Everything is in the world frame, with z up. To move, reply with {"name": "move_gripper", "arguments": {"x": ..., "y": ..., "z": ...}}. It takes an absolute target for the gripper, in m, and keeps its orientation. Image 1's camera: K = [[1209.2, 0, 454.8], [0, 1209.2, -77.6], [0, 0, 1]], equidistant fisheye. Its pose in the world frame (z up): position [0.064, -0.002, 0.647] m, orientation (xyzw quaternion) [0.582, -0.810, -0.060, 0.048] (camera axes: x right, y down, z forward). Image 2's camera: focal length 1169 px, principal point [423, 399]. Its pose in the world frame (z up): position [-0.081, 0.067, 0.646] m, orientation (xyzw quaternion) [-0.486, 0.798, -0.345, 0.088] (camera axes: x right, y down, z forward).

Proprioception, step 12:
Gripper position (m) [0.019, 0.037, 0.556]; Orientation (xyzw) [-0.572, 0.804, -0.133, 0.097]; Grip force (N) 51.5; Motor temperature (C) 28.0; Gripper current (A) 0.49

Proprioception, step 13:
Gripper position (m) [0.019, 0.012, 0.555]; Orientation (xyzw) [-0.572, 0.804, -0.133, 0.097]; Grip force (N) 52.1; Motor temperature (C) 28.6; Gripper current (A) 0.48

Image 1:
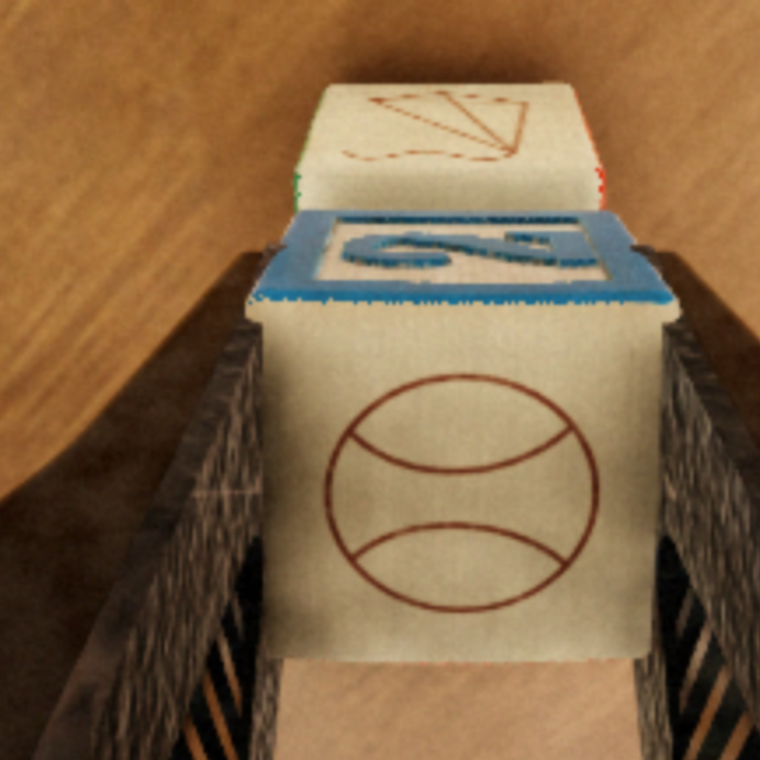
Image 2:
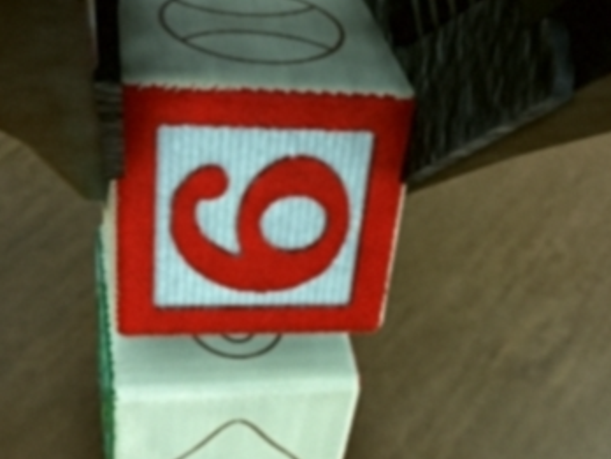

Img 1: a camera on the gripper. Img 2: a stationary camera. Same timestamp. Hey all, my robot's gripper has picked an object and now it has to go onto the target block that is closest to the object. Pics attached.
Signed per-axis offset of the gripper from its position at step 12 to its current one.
[0.000, -0.025, -0.001]
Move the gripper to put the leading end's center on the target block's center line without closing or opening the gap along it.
{"name": "move_gripper", "arguments": {"x": 0.021, "y": 0.012, "z": 0.555}}
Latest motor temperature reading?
28.6 C
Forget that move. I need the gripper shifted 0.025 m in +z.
{"name": "move_gripper", "arguments": {"x": 0.019, "y": 0.012, "z": 0.580}}
